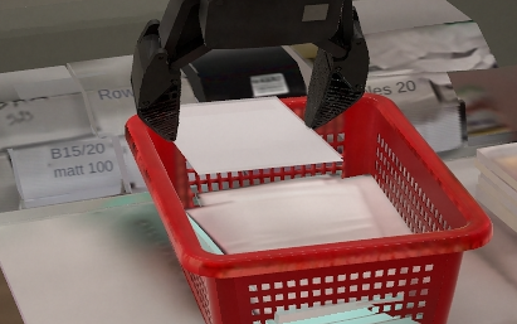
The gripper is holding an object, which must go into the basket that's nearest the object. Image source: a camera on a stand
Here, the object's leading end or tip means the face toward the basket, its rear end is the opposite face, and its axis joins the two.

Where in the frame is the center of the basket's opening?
(298, 169)
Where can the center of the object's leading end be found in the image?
(240, 134)
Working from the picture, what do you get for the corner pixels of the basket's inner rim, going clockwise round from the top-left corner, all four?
(141, 120), (373, 96), (480, 225), (206, 258)
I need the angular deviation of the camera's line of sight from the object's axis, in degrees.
76
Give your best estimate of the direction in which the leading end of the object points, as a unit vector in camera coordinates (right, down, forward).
[0.04, 0.97, 0.23]
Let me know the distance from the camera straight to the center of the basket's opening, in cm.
116.5 cm
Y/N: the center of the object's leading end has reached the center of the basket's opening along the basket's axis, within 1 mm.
no
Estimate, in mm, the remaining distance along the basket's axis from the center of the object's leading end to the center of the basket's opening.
18.8 mm
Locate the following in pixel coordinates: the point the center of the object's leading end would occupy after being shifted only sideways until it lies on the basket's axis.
(298, 141)
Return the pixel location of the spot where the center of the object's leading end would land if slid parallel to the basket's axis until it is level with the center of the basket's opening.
(240, 161)
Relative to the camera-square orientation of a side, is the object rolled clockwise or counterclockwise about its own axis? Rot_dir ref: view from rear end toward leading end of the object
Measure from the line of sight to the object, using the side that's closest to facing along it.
counterclockwise
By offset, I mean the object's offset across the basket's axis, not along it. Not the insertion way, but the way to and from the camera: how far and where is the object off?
14.5 mm too far from the camera
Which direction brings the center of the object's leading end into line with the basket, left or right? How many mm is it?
36.5 mm right
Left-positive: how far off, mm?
36.5 mm
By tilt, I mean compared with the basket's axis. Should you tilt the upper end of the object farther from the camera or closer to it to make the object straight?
closer
